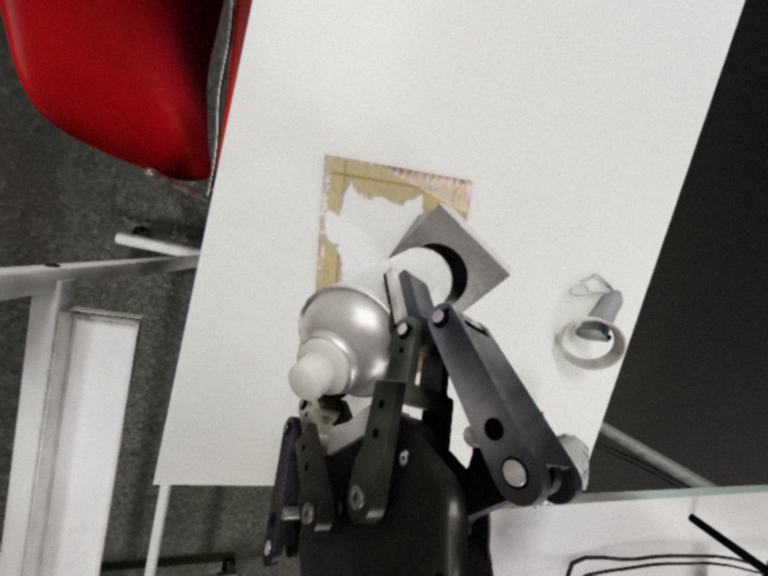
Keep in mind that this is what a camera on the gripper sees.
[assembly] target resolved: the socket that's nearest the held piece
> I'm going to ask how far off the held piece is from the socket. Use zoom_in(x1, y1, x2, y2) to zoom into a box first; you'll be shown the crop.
zoom_in(160, 190, 500, 530)
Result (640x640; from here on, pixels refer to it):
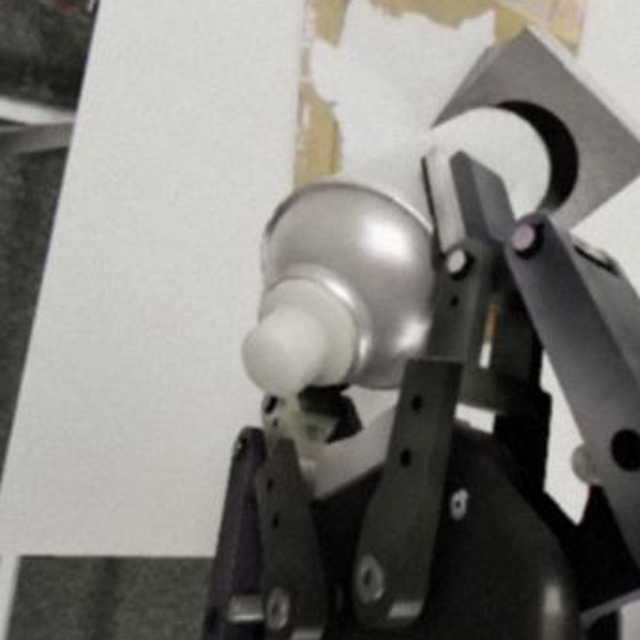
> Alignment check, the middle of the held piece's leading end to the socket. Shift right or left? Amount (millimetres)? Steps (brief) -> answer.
Leading end at (488, 168), socket at (514, 163)
Gap along the axis ≈ 4.6 mm
Pushed straight in, it lands at (490, 166)
Its miss has a component of 23.1 px left
Scale that way ≈ 1.8 px/mm
Offset = 23.1 / 1.8 = 12.8 mm
So: right, 12.8 mm
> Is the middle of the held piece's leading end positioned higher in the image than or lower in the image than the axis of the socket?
lower
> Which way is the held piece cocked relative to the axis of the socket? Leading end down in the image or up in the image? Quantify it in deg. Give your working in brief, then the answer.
Leading end at (488, 168)
50 mm back along its center line: (459, 195)
If it were straight, that would be at (454, 191)
The difference has a component of 3.1 px down in the image
At about 2.13 px/mm, that's 3.1 / 2.13 = 1.5 mm
Its tail end leans asin(1.5 / 50) = 2° that way, so its leading end points up in the image
So: up, 2 degrees
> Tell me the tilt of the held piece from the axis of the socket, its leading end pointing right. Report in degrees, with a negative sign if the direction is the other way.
-2
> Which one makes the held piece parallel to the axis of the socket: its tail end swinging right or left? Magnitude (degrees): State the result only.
left, 2 degrees
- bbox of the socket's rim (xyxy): [455, 100, 578, 222]
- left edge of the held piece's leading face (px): (431, 163)
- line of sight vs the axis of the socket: 19 degrees
